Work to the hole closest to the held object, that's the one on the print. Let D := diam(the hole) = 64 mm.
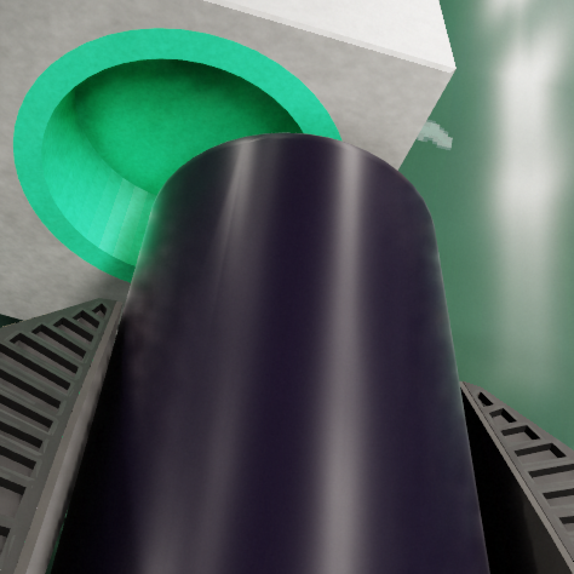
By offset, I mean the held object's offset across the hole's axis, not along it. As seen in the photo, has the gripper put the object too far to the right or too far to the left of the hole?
It has put it too far to the right.
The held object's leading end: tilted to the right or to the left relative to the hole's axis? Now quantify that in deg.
left, 0.2 degrees
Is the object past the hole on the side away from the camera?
Yes
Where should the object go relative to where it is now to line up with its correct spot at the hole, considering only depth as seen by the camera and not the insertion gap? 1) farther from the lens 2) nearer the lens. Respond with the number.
2
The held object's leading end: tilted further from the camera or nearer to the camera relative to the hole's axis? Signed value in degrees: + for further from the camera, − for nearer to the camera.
-0.7
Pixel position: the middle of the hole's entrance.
(176, 181)
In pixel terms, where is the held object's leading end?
(287, 244)
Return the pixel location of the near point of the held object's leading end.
(314, 132)
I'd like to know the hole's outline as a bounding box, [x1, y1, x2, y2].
[41, 59, 317, 277]
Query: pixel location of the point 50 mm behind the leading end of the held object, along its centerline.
(274, 459)
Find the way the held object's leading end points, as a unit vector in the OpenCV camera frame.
[0.15, -0.65, 0.75]
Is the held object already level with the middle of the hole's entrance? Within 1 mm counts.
no
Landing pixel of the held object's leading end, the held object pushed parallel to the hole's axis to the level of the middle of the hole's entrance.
(289, 206)
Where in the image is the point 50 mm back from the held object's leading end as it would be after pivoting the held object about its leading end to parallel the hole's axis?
(273, 457)
